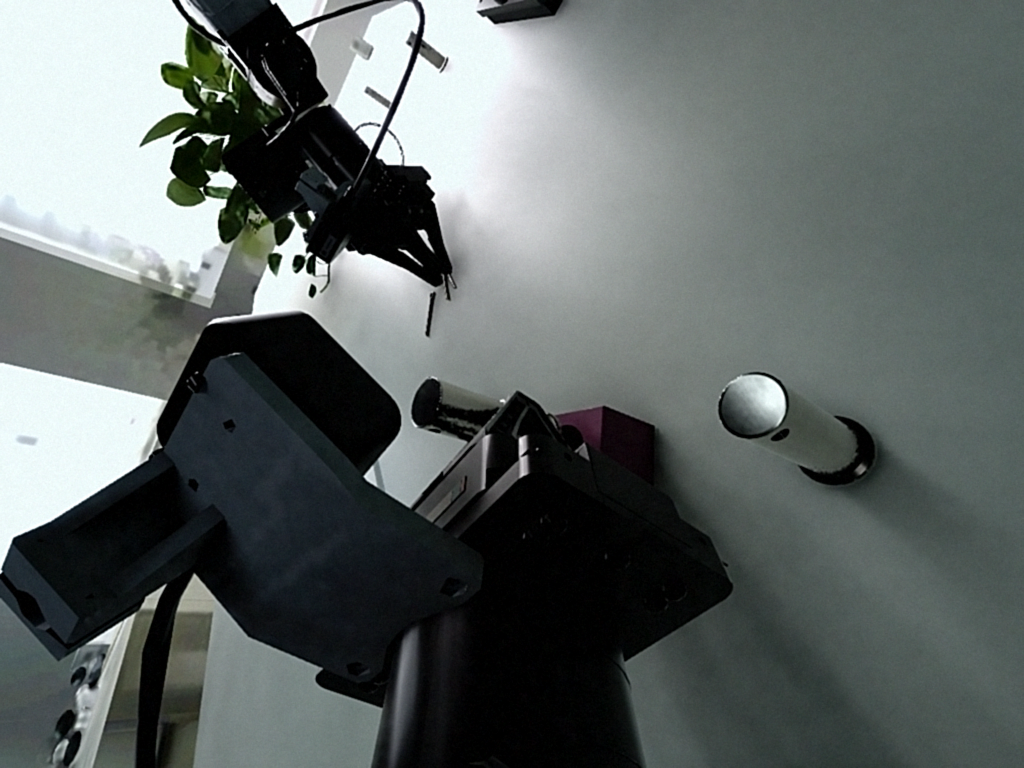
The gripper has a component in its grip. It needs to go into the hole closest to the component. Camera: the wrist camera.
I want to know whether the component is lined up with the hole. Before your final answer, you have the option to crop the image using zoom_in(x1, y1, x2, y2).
zoom_in(380, 310, 630, 560)
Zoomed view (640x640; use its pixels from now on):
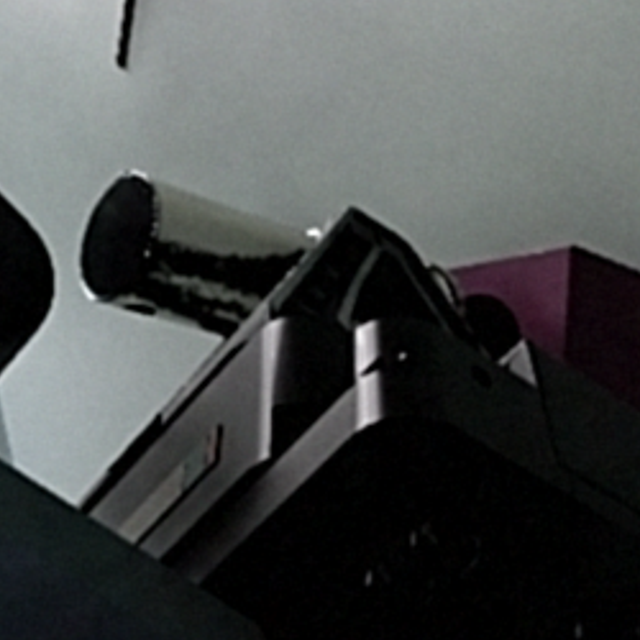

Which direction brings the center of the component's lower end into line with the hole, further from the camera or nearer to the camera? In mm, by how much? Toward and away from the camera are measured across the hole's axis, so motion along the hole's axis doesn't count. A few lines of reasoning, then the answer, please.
Leading end at (415, 332), hole at (468, 363)
Gap along the axis ≈ 14.2 mm
Pushed straight in, it lands at (471, 349)
Its miss has a component of 1.6 px further from the camera
Scale that way ≈ 3.7 px/mm
Offset = 1.6 / 3.7 = 0.4 mm
So: 0.4 mm nearer

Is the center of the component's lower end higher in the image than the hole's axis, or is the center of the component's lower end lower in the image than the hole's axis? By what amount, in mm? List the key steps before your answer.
Leading end at (415, 332), hole at (468, 363)
Gap along the axis ≈ 14.2 mm
Pushed straight in, it lands at (471, 349)
Its miss has a component of 14.3 px toward the top of the picture
Scale that way ≈ 5.37 px/mm
Offset = 14.3 / 5.37 = 2.7 mm
So: 2.7 mm higher

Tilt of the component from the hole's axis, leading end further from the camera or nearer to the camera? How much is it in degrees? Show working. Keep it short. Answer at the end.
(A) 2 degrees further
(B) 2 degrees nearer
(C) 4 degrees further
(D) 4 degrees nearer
Leading end at (415, 332)
50 mm back along its center line: (194, 261)
If it were straight, that would be at (183, 261)
The difference has a component of 10.7 px nearer to the camera
At about 3.16 px/mm, that's 10.7 / 3.16 = 3.4 mm
Its tail end leans asin(3.4 / 50) = 4° that way, so its leading end points further from the camera
So: C

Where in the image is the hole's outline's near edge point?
(518, 378)

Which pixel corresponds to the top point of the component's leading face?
(435, 264)

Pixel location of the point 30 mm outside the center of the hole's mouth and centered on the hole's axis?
(346, 327)

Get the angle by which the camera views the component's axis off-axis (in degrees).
46

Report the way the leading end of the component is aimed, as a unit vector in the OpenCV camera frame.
[0.72, 0.29, 0.62]

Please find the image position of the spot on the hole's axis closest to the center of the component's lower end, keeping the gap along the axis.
(413, 347)
